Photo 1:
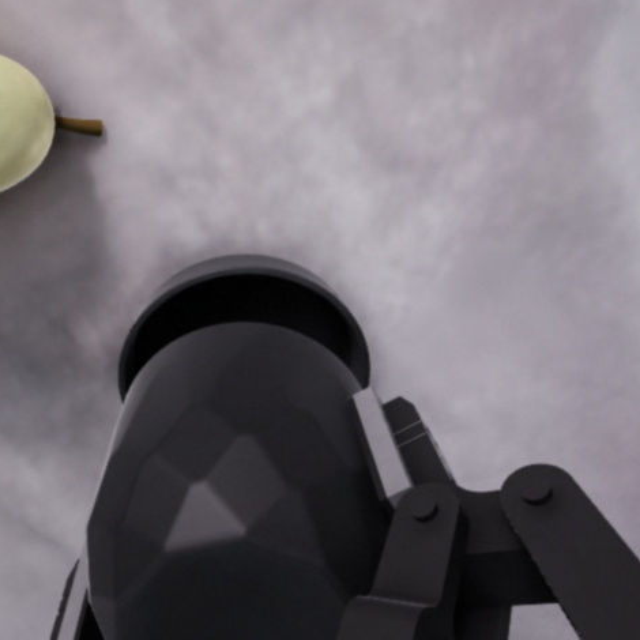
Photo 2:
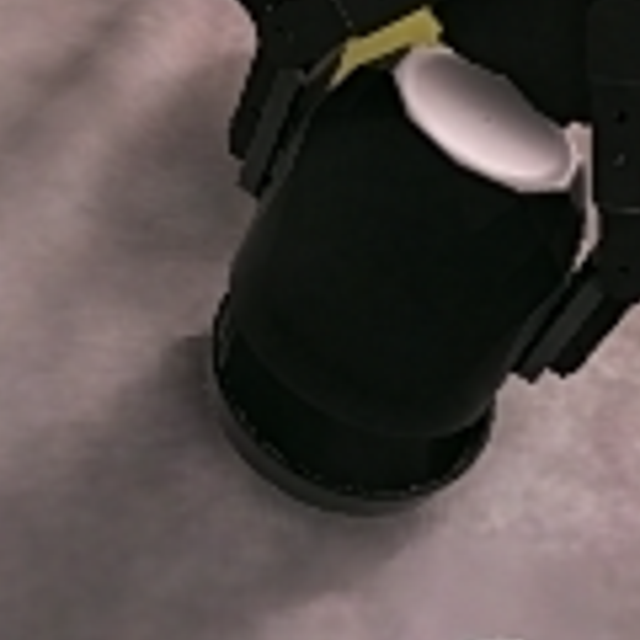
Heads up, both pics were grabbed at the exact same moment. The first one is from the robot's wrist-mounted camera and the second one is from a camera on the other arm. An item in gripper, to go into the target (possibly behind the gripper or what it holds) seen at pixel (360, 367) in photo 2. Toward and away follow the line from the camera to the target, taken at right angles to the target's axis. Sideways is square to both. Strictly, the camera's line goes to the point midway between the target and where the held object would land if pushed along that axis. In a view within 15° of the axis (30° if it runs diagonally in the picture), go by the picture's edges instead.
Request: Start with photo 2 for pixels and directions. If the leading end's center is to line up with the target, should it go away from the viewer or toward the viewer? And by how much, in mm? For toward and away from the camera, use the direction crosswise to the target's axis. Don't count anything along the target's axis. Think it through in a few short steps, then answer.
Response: Photo 2: leading end at (369, 322), target at (360, 367)
Photo 1: leading end at (245, 439), target at (245, 381)
Let g be the gap along the axis, d the offset away from photo 2's camera, and s the offset to the right in photo 2
s ≈ -3.7 mm
In photo 2 it looks 11.2 mm out along the axis: 0.63 g + 0.78 d + 0.01 s = 11.2
In photo 1 it looks 16.7 mm out along the axis: 0.59 g - 0.69 d - 0.42 s = 16.7
Solving: g = 21.9 mm, d = -3.3 mm
Answer: 3.3 mm away
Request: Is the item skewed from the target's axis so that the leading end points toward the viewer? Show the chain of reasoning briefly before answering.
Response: Leading end at (369, 322)
50 mm back along its center line: (454, 177)
If it were straight, that would be at (440, 193)
The difference has a component of 23.1 px away from the viewer
At about 2.98 px/mm, that's 23.1 / 2.98 = 7.8 mm
Its back end leans asin(7.8 / 50) = 9° that way, so its leading end points toward the viewer
Answer: Yes
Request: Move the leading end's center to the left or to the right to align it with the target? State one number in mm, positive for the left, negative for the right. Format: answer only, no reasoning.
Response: -3.7
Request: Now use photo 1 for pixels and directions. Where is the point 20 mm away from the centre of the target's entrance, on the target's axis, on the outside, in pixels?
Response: (248, 422)
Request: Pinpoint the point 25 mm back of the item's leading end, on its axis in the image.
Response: (243, 495)
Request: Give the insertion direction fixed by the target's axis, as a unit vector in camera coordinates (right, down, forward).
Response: [-0.04, -0.40, 0.92]
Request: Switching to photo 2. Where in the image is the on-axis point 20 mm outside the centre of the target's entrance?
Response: (383, 325)
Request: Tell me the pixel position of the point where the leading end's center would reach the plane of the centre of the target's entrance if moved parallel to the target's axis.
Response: (344, 369)
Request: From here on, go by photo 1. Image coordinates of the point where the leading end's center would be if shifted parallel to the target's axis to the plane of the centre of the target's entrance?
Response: (242, 393)
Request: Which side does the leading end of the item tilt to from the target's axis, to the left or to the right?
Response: Right
